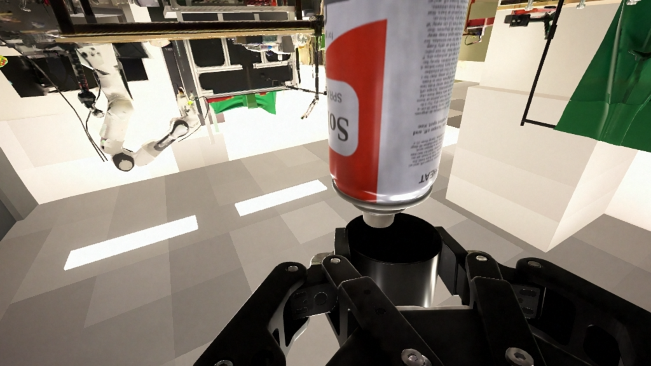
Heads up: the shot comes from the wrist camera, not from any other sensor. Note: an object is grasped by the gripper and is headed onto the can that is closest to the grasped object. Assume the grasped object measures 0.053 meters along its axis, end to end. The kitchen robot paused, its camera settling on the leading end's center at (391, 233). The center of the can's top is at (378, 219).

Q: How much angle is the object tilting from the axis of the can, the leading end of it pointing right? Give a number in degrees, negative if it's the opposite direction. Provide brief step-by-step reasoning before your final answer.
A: Leading end at (391, 233)
30 mm back along its center line: (388, 276)
If it were straight, that would be at (387, 272)
The difference has a component of 1.5 px right
At about 1.72 px/mm, that's 1.5 / 1.72 = 0.9 mm
Its back end leans asin(0.9 / 30) = 2° that way, so its leading end points left
Final answer: -2
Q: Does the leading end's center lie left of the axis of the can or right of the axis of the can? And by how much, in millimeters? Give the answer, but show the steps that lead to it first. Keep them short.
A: Leading end at (391, 233), can at (378, 219)
Gap along the axis ≈ 6.2 mm
Pushed straight on, it lands at (392, 224)
Its miss has a component of 14.4 px right
Scale that way ≈ 1.86 px/mm
Offset = 14.4 / 1.86 = 7.7 mm
Final answer: right, 7.7 mm
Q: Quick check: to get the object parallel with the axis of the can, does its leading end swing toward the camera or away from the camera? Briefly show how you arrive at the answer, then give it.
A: Leading end at (391, 233)
30 mm back along its center line: (388, 276)
If it were straight, that would be at (387, 272)
The difference has a component of 4.3 px toward the camera
At about 1.27 px/mm, that's 4.3 / 1.27 = 3.4 mm
Its back end leans asin(3.4 / 30) = 7° that way, so its leading end points away from the camera
Final answer: toward
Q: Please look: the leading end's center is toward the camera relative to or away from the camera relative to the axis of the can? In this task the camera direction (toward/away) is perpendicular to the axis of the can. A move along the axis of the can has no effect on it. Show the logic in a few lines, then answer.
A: Leading end at (391, 233), can at (378, 219)
Gap along the axis ≈ 6.2 mm
Pushed straight on, it lands at (392, 224)
Its miss has a component of 3.1 px toward the camera
Scale that way ≈ 1.09 px/mm
Offset = 3.1 / 1.09 = 2.8 mm
Final answer: toward
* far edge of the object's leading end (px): (392, 211)
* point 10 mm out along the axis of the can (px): (377, 233)
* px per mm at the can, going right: 1.8
